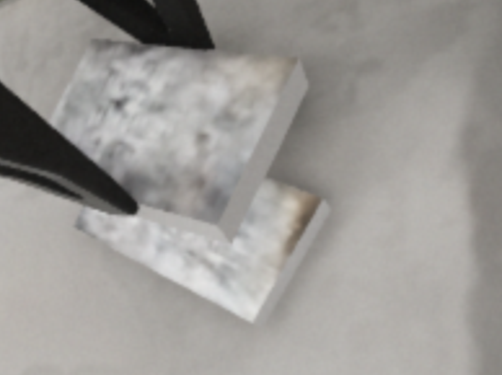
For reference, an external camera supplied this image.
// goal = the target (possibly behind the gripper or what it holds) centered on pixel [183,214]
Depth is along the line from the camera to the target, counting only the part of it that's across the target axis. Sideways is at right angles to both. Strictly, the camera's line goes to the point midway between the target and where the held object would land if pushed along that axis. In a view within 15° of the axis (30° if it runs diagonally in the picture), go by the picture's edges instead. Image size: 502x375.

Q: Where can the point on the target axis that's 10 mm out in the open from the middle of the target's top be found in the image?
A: (171,204)

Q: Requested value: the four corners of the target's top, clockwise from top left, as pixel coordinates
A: (126,122), (325,197), (252,323), (71,227)

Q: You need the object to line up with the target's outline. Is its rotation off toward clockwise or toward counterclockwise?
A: It's off toward counterclockwise.

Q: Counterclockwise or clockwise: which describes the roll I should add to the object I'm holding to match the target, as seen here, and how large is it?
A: Clockwise, 8°.

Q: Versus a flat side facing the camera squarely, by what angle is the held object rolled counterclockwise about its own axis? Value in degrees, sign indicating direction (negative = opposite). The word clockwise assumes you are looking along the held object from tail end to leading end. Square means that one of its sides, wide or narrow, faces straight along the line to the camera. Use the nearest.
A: 32

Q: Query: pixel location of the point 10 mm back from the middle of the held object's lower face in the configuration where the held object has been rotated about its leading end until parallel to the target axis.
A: (148,129)

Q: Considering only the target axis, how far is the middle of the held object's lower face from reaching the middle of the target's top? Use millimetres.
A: 23.0 mm

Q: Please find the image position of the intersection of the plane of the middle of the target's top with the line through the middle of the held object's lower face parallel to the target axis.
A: (193,170)

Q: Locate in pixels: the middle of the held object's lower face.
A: (163,143)

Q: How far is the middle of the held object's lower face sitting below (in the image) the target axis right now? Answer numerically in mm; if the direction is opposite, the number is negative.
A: -12.8

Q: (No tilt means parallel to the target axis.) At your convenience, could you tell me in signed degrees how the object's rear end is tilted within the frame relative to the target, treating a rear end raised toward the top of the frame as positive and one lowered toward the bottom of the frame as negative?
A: +7°
